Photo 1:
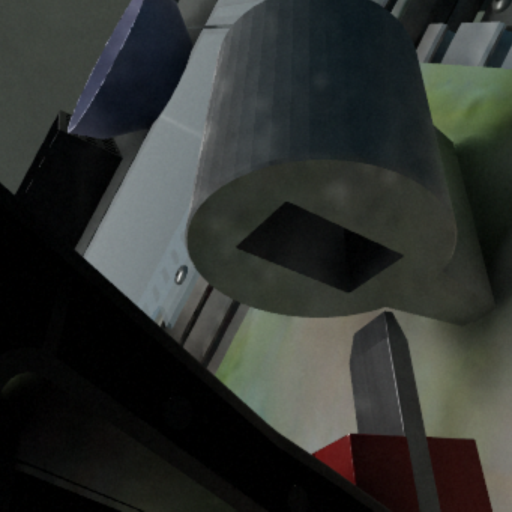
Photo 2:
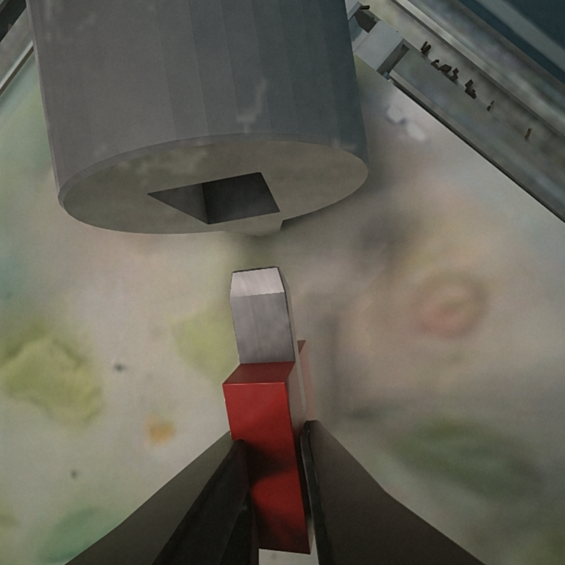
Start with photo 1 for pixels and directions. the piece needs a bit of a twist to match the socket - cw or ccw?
cw

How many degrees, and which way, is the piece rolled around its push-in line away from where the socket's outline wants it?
9° counterclockwise.

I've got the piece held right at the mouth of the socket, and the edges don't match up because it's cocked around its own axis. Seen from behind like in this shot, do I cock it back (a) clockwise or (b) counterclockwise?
a

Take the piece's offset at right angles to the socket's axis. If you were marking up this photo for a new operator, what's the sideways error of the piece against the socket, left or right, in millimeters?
Right, 8.2 mm

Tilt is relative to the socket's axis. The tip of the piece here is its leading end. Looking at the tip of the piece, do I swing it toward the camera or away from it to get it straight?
Away

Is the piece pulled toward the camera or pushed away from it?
pushed

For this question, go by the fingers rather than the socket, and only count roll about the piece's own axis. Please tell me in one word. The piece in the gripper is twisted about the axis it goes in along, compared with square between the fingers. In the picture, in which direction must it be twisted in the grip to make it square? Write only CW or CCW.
CW

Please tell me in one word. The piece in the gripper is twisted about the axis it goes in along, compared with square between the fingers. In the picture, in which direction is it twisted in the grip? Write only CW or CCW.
CCW

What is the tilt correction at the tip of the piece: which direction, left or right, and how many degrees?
Right, 4°

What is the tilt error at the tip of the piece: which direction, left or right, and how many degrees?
Left, 4°

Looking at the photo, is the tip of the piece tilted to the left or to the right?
To the left.
